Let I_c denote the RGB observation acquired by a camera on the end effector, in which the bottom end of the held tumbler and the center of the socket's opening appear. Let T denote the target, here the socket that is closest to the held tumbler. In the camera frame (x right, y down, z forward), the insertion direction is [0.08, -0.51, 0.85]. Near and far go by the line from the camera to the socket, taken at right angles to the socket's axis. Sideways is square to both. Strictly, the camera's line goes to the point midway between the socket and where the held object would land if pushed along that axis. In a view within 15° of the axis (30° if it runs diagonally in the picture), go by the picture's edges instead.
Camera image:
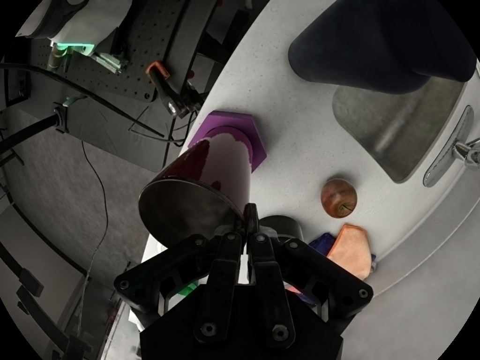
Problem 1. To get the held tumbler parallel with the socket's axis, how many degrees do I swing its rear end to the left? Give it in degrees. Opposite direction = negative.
-3

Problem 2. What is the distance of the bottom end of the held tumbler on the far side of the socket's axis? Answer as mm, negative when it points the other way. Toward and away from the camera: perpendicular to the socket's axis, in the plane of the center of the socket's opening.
-3

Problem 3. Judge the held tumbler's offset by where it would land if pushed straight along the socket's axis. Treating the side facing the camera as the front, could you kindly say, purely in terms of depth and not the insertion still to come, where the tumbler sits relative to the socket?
In front of it

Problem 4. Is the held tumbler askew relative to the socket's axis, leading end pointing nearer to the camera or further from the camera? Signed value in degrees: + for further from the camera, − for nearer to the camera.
-3
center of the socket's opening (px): (226, 151)
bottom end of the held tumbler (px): (227, 150)
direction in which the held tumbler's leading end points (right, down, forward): [0.15, -0.54, 0.83]
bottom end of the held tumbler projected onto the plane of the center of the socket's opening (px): (227, 149)
